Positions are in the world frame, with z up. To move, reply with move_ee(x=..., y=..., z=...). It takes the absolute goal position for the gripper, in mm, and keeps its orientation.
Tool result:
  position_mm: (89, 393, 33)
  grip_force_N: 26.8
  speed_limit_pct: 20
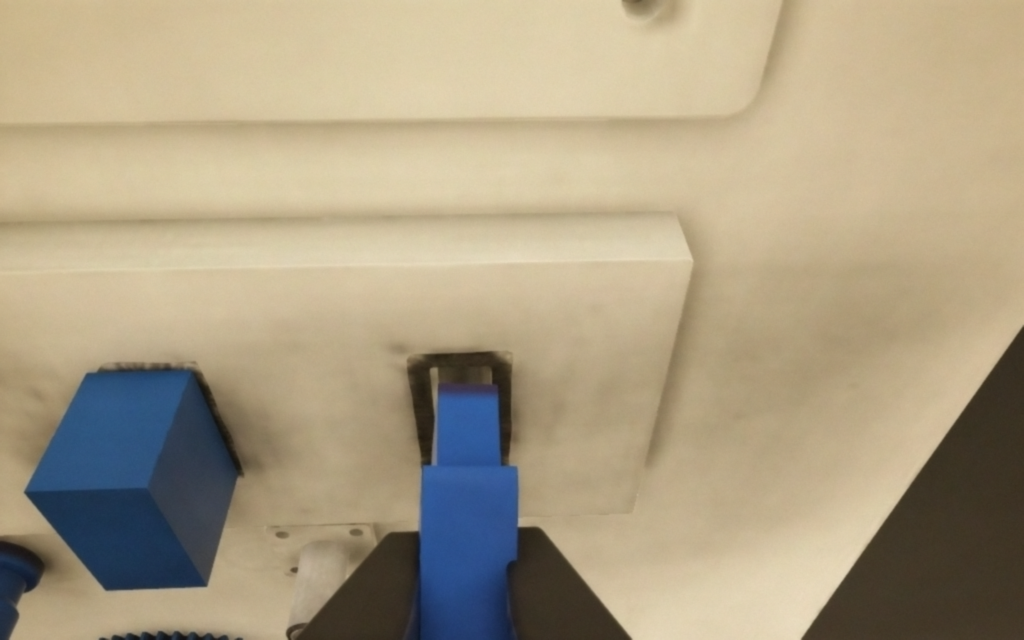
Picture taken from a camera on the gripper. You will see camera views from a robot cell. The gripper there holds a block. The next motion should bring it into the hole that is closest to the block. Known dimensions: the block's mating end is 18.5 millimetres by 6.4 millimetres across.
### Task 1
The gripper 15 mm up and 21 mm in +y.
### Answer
move_ee(x=89, y=414, z=48)
